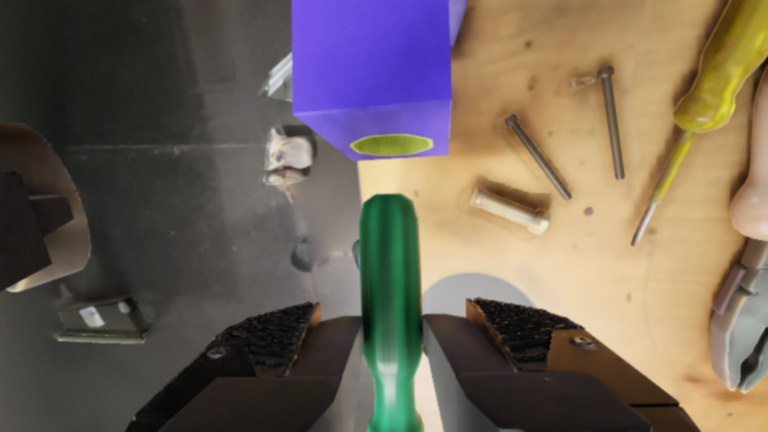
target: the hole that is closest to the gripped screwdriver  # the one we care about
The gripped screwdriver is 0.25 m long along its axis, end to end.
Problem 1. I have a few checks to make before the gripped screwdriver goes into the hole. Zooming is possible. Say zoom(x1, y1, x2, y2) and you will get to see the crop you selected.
zoom(170, 52, 550, 432)
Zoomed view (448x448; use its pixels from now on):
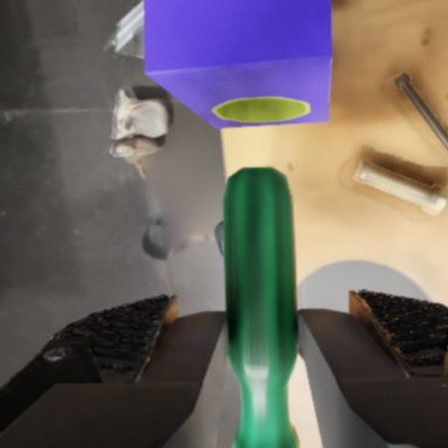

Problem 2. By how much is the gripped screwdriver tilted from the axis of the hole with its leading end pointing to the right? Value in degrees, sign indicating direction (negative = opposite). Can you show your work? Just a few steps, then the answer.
Leading end at (257, 167)
50 mm back along its center line: (261, 316)
If it were straight, that would be at (260, 323)
The difference has a component of 1.2 px to the right
At about 3.07 px/mm, that's 1.2 / 3.07 = 0.4 mm
Its tail end leans asin(0.4 / 50) = 0° that way
=> 0

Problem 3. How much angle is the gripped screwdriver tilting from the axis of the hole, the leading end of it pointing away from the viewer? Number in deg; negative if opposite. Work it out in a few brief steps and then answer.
If it were straight, the gripped screwdriver would be seen about 83° from end-on
It's seen about 91° from end-on
Its tail end leans 91 - 83 = 8° away from the viewer, so its leading end points toward the viewer
=> -8

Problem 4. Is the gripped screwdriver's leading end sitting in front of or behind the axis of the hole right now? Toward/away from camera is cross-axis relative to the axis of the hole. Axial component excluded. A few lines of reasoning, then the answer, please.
Leading end at (257, 167), hole at (261, 111)
Gap along the axis ≈ 16.3 mm
Pushed straight in, it lands at (256, 117)
Its miss has a component of 5.8 px away from the viewer
Scale that way ≈ 0.79 px/mm
Offset = 5.8 / 0.79 = 7.3 mm
=> Behind
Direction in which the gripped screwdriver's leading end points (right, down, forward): [-0.03, -1.00, -0.08]
